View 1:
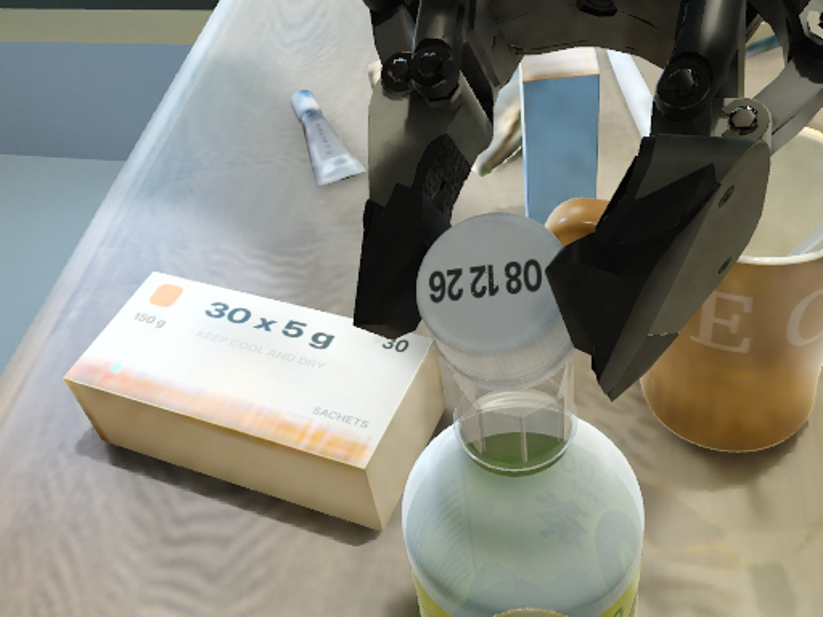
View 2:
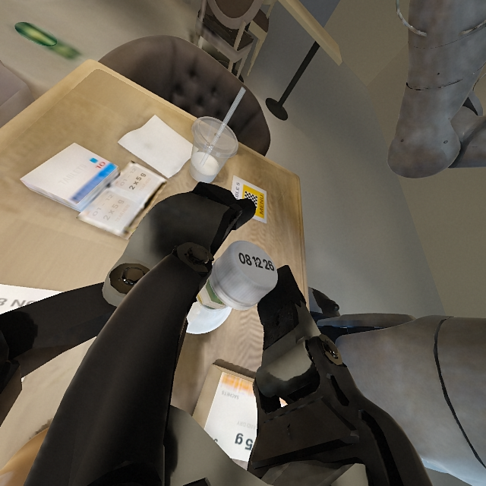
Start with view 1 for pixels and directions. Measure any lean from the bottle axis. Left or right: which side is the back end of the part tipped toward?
Left
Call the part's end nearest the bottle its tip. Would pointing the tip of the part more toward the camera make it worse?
No
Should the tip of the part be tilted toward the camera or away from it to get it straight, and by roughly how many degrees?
Toward the camera, 22°
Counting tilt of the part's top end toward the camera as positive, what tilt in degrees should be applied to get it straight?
-22°
